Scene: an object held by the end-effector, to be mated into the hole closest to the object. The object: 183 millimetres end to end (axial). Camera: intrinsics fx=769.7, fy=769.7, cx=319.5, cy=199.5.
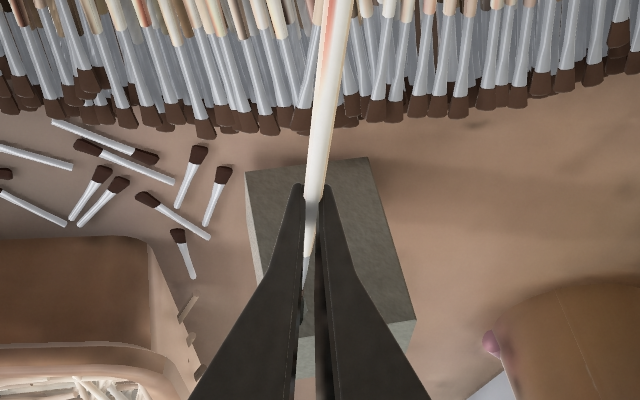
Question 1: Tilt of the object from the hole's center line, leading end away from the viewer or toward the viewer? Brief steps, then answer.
If it were straight, the object would be seen about 29° from end-on
It's seen about 16° from end-on
Its back end leans 29 - 16 = 13° toward the viewer, so its leading end points away from the viewer
=> away

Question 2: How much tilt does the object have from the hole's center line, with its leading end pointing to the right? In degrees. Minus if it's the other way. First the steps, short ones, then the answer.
Leading end at (300, 292)
50 mm back along its center line: (307, 240)
If it were straight, that would be at (305, 204)
The difference has a component of 3.5 px to the right
At about 3.72 px/mm, that's 3.5 / 3.72 = 0.9 mm
Its back end leans asin(0.9 / 50) = 1° that way, so its leading end points to the left
=> -1

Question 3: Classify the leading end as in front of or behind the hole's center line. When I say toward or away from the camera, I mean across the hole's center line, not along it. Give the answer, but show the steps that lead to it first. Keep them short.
Leading end at (300, 292), hole at (297, 311)
Gap along the axis ≈ 8.2 mm
Pushed straight in, it lands at (299, 304)
Its miss has a component of 6.8 px away from the viewer
Scale that way ≈ 2.69 px/mm
Offset = 6.8 / 2.69 = 2.5 mm
=> behind
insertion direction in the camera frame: [-0.05, 0.58, 0.81]
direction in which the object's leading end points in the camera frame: [-0.06, 0.39, 0.92]
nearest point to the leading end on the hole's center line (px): (298, 299)
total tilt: 13°
